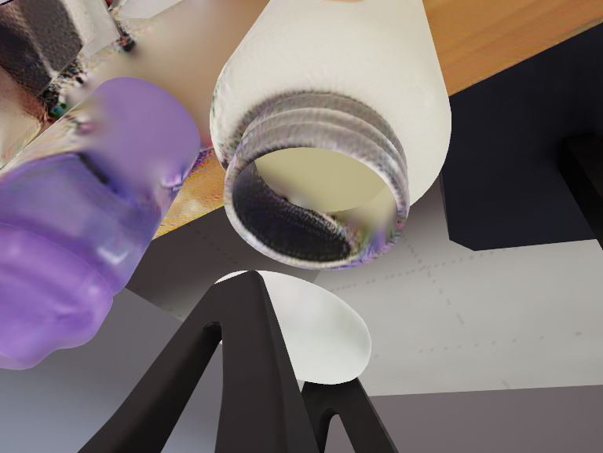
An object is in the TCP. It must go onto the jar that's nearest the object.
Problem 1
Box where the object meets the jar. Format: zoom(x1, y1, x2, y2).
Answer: zoom(150, 50, 470, 370)
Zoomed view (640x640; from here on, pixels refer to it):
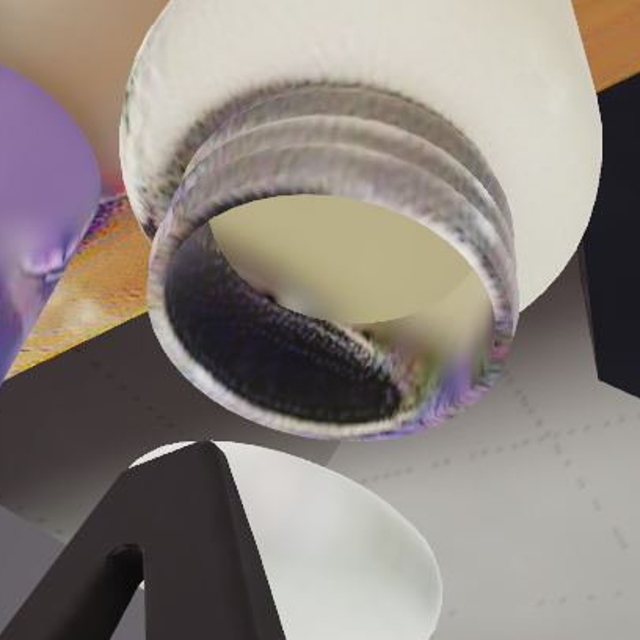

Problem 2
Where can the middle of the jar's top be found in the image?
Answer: (324, 335)

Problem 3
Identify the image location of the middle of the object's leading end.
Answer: (285, 516)

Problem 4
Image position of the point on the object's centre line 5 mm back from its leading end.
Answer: (275, 546)

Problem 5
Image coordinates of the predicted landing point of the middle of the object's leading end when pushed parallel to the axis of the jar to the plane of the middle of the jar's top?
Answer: (296, 461)

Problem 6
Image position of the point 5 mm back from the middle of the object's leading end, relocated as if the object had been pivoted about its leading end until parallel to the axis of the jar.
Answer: (280, 546)

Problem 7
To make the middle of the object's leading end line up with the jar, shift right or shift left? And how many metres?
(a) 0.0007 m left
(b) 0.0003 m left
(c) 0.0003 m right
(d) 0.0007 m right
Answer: d

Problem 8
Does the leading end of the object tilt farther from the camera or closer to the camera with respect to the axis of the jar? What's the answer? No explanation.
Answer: closer

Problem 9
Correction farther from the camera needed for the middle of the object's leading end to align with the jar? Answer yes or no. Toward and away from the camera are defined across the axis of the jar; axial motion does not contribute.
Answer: no

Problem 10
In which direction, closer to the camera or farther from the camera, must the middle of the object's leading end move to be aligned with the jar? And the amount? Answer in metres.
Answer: 0.0311 m closer

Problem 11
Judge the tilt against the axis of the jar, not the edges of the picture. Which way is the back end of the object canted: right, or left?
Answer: It's canted left.
